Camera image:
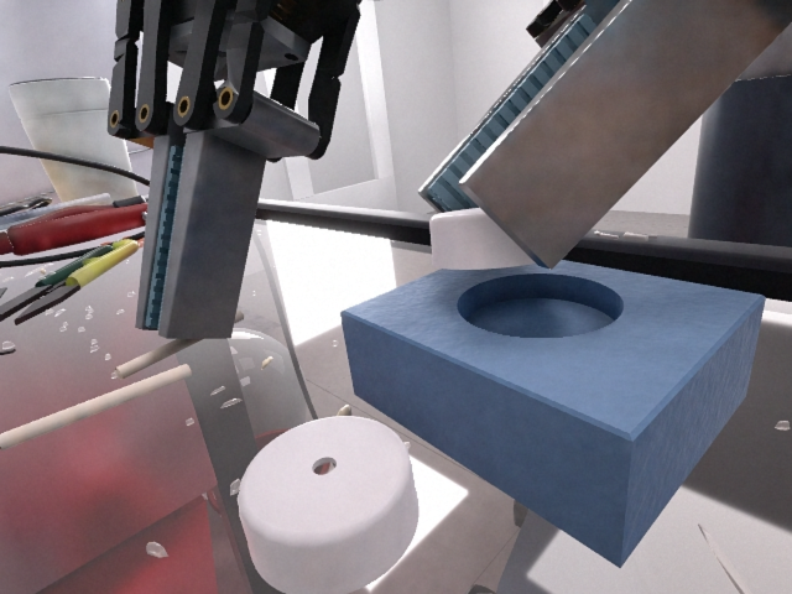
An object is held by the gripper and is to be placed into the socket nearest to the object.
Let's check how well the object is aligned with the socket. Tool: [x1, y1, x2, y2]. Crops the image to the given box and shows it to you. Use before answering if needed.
[410, 130, 770, 490]
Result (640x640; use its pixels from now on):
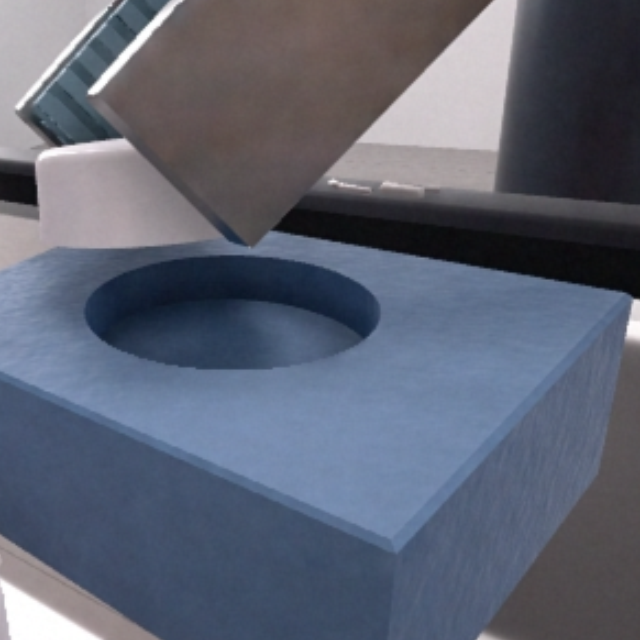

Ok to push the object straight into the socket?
No. Tilt the object's rear end 2 deg right and 10 deg closer to the camera, pivoting on its leading end. Move the object 8.5 mm right and 7.8 mm closer to the camera. Then push it straight in.
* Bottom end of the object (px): (154, 227)
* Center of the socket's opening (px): (224, 304)
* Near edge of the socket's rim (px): (232, 370)
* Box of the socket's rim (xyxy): [84, 255, 380, 370]
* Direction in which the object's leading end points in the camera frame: [0.12, 0.97, 0.20]
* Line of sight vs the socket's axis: 66 deg
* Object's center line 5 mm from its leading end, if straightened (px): (153, 190)
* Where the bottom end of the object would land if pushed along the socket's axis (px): (156, 282)
